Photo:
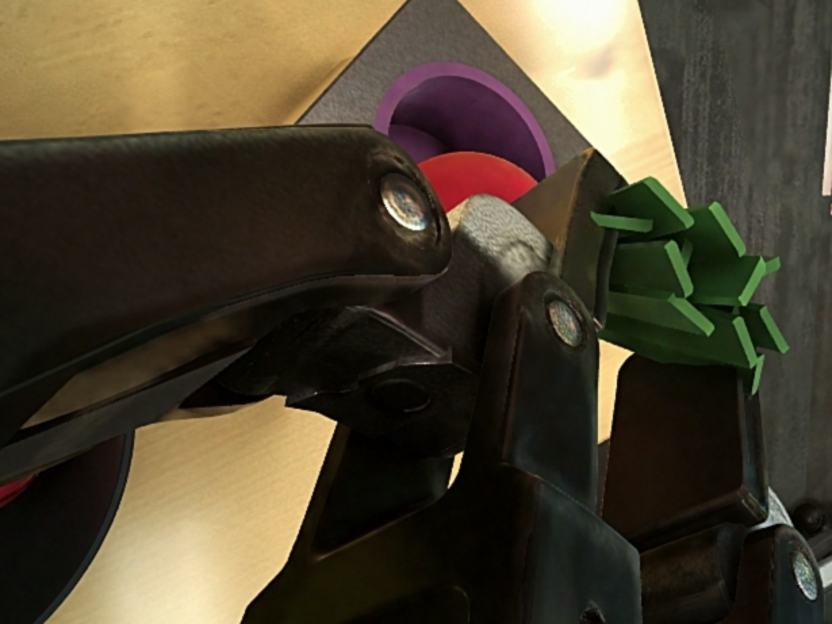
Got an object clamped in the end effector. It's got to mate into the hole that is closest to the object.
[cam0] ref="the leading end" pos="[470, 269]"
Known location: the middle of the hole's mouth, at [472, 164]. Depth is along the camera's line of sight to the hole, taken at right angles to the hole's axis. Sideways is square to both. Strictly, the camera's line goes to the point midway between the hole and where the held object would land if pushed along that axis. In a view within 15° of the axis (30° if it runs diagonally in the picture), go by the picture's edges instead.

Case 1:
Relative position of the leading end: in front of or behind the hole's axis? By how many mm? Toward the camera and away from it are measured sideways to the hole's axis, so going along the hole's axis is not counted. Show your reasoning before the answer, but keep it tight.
Leading end at [470, 269], hole at [472, 164]
Gap along the axis ≈ 26.5 mm
Pushed straight in, it lands at [410, 295]
Its miss has a component of 116.5 px toward the viewer
Scale that way ≈ 3.24 px/mm
Offset = 116.5 / 3.24 = 36.0 mm
Answer: 36.0 mm in front
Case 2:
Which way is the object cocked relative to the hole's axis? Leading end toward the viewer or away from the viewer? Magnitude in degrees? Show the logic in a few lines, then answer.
Leading end at [470, 269]
50 mm back along its center line: [611, 273]
If it were straight, that would be at [641, 197]
The difference has a component of 52.5 px toward the viewer
At about 4.46 px/mm, that's 52.5 / 4.46 = 11.8 mm
Its back end leans asin(11.8 / 50) = 14° that way, so its leading end points away from the viewer
Answer: 14° away
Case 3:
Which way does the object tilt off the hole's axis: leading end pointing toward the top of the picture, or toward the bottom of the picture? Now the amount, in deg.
9° up
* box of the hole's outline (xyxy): [387, 75, 546, 255]
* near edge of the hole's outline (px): [401, 198]
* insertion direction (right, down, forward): [-0.58, 0.20, 0.79]
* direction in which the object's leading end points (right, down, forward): [-0.47, -0.04, 0.88]
